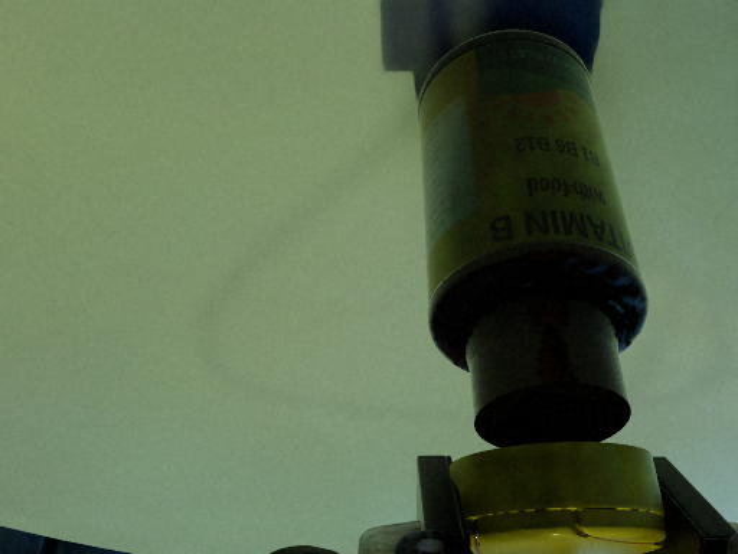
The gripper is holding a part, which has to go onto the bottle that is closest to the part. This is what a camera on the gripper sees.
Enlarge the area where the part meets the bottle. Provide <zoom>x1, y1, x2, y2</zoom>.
<zoom>410, 264, 700, 554</zoom>
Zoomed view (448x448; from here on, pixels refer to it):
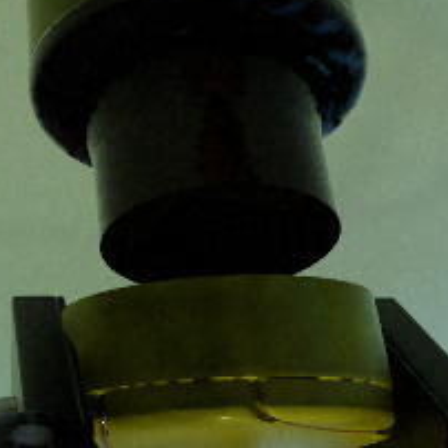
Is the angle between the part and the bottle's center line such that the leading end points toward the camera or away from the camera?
Toward
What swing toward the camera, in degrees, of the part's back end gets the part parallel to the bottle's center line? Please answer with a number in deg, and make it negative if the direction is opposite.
13
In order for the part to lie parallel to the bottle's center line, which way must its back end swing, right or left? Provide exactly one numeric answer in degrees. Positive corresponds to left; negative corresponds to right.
-2
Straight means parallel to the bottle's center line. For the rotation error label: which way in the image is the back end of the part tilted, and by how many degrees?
Left, 2°
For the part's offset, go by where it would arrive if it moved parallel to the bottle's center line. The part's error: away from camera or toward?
Toward the camera.
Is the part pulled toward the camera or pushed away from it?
pulled
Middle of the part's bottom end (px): (214,308)
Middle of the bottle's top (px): (218,242)
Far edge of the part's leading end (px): (219,334)
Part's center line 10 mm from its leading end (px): (223,389)
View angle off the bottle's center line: 64°
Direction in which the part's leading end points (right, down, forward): [-0.01, -0.91, 0.42]
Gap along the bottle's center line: 10.5 mm
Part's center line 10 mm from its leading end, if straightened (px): (224,384)
